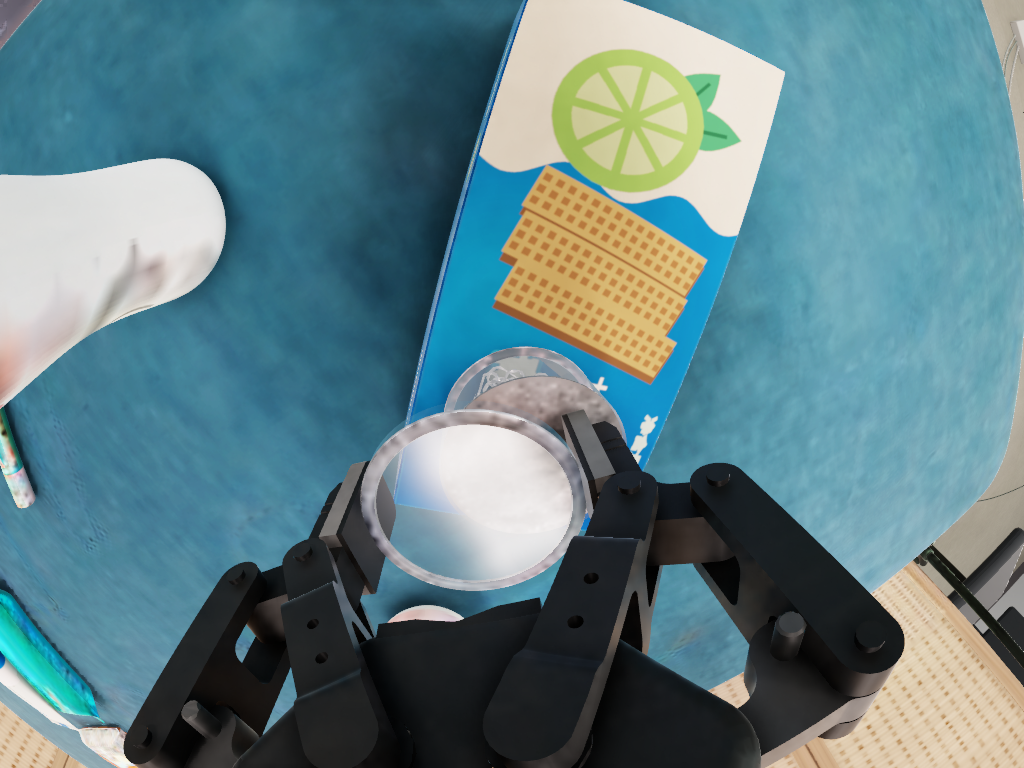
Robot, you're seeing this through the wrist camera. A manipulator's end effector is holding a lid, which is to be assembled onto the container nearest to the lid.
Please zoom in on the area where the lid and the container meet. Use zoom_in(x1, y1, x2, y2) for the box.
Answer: zoom_in(290, 268, 790, 768)
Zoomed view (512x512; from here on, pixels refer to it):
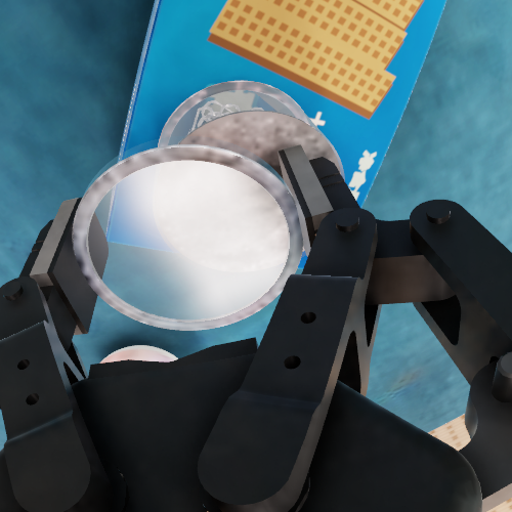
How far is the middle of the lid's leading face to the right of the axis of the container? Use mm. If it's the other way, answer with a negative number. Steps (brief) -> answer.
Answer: Leading end at (188, 237), container at (250, 199)
Gap along the axis ≈ 15.4 mm
Pushed straight on, it lands at (184, 206)
Its miss has a component of 66.0 px to the left
Scale that way ≈ 3.38 px/mm
Offset = 66.0 / 3.38 = 19.5 mm
Answer: -19.5
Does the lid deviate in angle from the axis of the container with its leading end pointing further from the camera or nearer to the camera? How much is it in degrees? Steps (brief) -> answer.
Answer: If it were straight, the lid would be seen about 37° from end-on
It's seen about 36° from end-on
Its back end leans 37 - 36 = 1° nearer to the camera, so its leading end points further from the camera
Answer: 1 deg further
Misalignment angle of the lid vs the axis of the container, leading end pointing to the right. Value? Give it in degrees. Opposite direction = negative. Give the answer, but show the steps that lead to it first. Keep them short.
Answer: Leading end at (188, 237)
10 mm back along its center line: (188, 260)
If it were straight, that would be at (190, 261)
The difference has a component of 2.1 px to the left
At about 3.95 px/mm, that's 2.1 / 3.95 = 0.5 mm
Its back end leans asin(0.5 / 10) = 3° that way, so its leading end points to the right
Answer: 3
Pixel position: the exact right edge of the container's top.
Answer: (344, 178)
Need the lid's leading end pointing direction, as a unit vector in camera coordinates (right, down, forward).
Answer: [-0.07, -0.38, 0.92]
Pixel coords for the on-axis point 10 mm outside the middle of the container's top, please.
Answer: (256, 218)
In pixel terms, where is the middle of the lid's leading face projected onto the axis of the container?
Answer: (260, 229)
